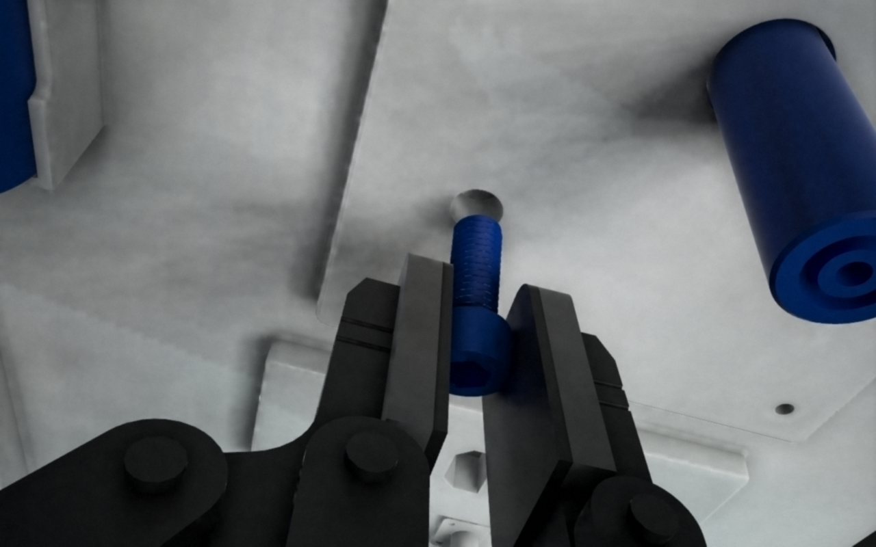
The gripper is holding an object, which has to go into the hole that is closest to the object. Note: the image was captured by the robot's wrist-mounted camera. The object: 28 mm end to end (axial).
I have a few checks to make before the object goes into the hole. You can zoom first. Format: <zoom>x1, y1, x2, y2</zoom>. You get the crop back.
<zoom>350, 130, 610, 390</zoom>
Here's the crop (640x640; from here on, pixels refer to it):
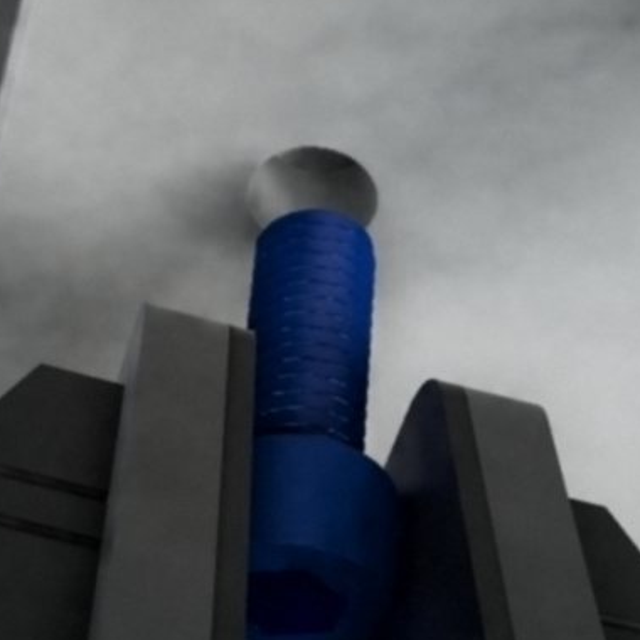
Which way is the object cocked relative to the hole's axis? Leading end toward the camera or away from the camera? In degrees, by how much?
Toward, 7°
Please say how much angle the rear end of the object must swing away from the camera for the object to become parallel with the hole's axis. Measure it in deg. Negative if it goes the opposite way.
-7
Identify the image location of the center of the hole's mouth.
(312, 199)
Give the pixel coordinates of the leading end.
(315, 250)
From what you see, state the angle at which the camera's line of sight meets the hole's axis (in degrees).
39°
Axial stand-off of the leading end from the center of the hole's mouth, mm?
5.7 mm
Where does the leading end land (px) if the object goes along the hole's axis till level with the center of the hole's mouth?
(320, 198)
